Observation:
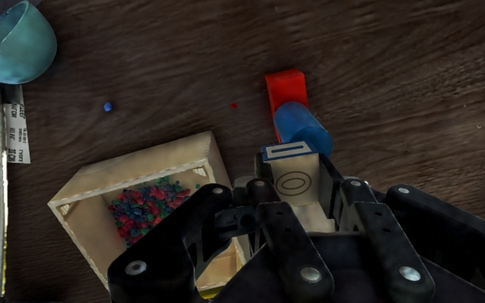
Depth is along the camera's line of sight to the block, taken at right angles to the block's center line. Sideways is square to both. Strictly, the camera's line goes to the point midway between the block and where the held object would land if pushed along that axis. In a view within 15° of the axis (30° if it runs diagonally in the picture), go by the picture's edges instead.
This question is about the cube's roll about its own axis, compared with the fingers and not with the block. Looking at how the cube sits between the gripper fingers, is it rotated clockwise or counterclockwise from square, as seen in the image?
Counterclockwise

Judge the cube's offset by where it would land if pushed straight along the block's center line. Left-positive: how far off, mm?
18 mm

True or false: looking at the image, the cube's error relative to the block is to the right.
False

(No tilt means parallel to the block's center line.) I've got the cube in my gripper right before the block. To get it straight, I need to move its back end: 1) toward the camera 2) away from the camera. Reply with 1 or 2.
2

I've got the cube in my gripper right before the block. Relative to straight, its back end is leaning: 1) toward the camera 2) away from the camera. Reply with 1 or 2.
1
